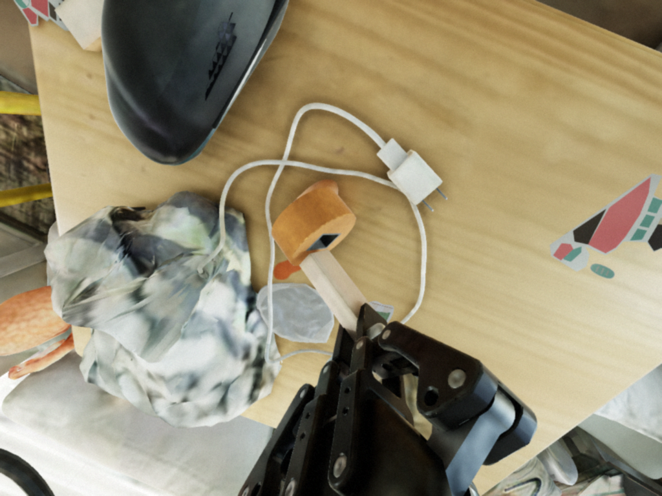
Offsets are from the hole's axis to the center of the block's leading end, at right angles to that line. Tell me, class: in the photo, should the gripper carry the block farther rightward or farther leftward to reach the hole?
It should carry it farther rightward.

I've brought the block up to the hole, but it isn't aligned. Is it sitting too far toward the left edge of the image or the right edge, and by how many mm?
The left edge, 13 mm

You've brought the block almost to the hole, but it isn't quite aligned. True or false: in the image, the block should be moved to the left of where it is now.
False
